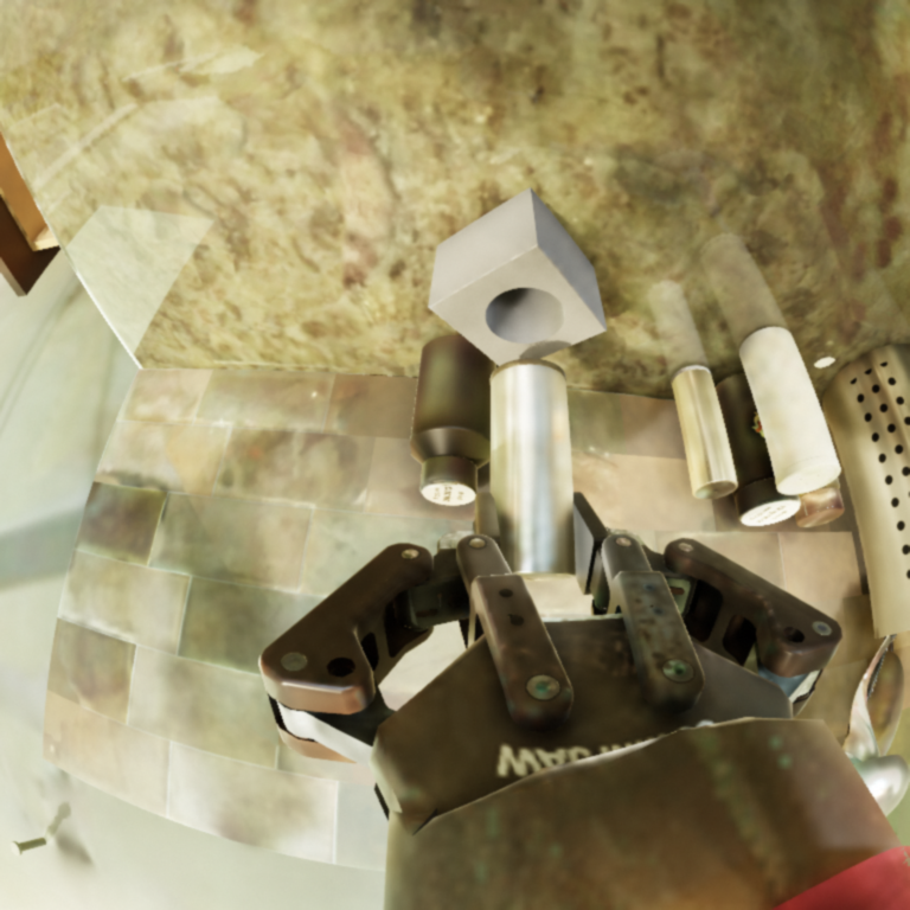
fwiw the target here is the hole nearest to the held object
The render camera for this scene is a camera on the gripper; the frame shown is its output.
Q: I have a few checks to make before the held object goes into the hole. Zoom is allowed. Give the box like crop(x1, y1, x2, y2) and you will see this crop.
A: crop(260, 210, 780, 730)
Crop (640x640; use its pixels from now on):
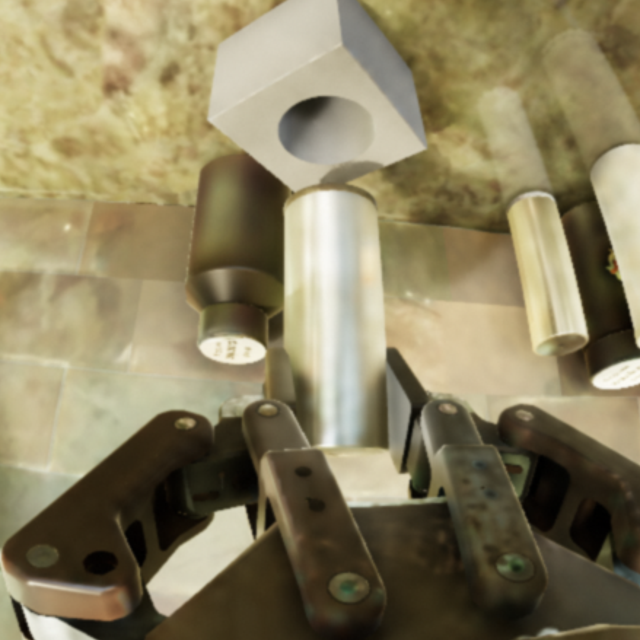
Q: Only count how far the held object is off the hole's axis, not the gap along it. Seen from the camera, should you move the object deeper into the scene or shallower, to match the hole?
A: Shallower
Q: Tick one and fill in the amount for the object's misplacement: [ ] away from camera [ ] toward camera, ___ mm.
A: Away from camera, 15.0 mm
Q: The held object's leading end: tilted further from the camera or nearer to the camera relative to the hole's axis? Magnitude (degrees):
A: Nearer, 6.6°
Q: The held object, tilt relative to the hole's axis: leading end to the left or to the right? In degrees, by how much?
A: Left, 0.6°
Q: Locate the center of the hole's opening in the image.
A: [326, 132]
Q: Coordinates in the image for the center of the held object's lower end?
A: [330, 207]
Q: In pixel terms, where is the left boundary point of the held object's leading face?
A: [284, 209]
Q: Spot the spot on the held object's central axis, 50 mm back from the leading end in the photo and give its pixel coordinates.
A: [335, 353]
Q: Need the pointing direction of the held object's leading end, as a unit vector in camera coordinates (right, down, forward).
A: [0.03, -0.93, 0.36]
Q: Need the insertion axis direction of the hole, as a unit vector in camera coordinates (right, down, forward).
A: [0.06, -0.89, 0.46]
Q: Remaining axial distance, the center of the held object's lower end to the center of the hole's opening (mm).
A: 20.5 mm
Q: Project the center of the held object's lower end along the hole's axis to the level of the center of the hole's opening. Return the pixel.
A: [328, 161]
